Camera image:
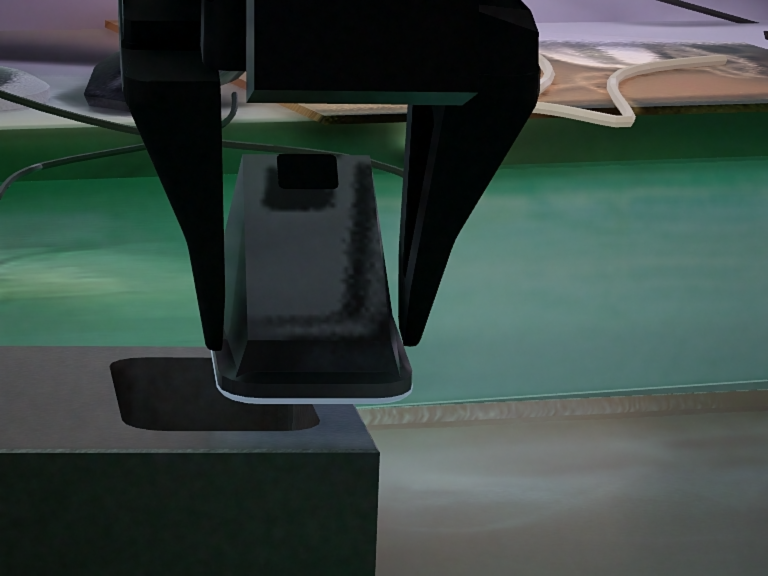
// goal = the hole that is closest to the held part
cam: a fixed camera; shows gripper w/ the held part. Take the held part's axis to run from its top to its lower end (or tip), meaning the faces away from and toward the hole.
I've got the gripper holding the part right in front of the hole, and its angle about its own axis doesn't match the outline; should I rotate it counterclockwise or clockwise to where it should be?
Rotate it 2° counterclockwise.

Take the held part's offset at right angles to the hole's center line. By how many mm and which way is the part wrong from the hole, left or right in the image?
21.7 mm right

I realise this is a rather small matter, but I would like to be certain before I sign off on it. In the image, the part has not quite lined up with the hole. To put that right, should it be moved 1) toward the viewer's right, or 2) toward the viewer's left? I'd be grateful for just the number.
2

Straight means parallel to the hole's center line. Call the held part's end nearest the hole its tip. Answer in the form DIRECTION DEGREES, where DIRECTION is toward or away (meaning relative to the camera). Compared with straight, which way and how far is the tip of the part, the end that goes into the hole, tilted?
away 5

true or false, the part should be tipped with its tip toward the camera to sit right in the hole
true
